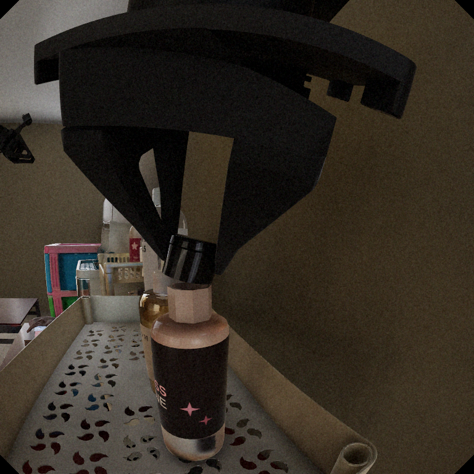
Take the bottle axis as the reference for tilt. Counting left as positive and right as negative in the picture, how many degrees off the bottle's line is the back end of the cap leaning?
-12°

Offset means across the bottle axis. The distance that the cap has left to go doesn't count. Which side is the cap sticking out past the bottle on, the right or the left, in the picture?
left

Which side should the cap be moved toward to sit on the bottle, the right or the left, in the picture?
right
